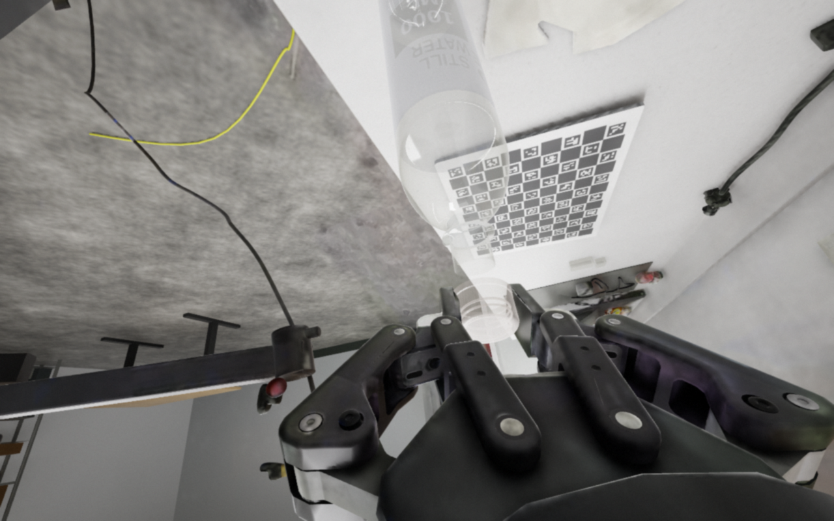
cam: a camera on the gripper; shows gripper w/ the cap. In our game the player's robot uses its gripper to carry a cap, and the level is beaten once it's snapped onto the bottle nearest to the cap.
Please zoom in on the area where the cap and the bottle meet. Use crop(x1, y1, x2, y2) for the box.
crop(410, 180, 610, 380)
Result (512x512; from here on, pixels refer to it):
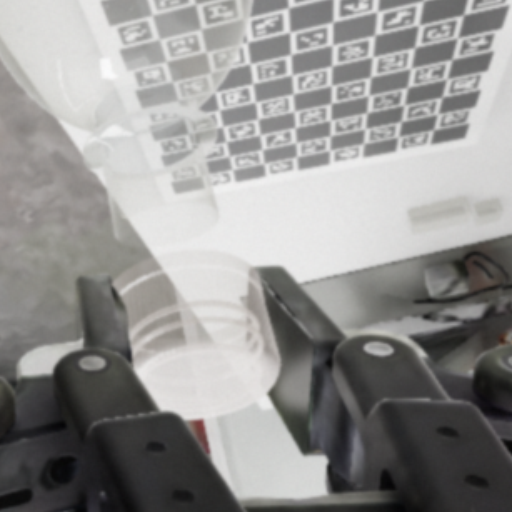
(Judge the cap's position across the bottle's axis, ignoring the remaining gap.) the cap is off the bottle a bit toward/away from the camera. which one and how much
toward, 10.8 mm
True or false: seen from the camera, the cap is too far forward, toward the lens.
True
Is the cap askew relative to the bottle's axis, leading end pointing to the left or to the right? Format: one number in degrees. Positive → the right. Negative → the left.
1
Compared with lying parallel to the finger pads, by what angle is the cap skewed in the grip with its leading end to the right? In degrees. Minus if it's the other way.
0
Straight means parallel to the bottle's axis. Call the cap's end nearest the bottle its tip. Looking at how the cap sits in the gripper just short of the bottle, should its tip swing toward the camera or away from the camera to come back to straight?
Its tip should swing 16° toward the camera.
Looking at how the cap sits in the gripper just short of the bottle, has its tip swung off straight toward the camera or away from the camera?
Its tip has swung 16° away from the camera.
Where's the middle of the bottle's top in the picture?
[151, 153]
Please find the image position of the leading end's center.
[182, 297]
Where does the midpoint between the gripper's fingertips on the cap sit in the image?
[177, 311]
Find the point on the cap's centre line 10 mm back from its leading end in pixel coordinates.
[190, 340]
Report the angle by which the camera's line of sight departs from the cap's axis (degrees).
56
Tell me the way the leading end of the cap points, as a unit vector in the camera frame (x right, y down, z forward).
[-0.03, -0.75, 0.66]
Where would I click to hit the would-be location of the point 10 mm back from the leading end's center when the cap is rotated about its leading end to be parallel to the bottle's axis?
[192, 345]
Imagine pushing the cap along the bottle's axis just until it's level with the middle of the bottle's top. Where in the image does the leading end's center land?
[146, 131]
